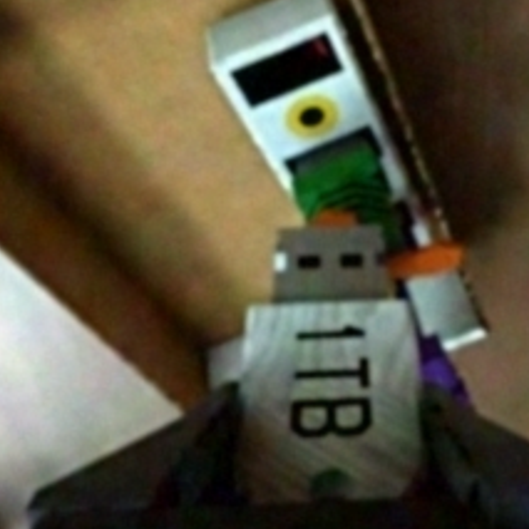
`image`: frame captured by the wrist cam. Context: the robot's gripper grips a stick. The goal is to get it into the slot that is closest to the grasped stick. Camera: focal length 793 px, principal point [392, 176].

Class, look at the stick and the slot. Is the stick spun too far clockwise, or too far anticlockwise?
clockwise
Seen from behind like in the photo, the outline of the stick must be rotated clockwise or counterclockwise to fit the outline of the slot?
counterclockwise
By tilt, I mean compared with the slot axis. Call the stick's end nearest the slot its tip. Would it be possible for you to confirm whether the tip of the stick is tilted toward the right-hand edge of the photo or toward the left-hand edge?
It is tilted toward the right-hand edge.
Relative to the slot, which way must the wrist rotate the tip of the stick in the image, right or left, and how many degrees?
Left, 9 degrees
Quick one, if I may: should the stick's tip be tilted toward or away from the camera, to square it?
Toward
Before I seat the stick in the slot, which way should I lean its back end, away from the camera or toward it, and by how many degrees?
Away from the camera, by 9 degrees.
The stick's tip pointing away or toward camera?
away
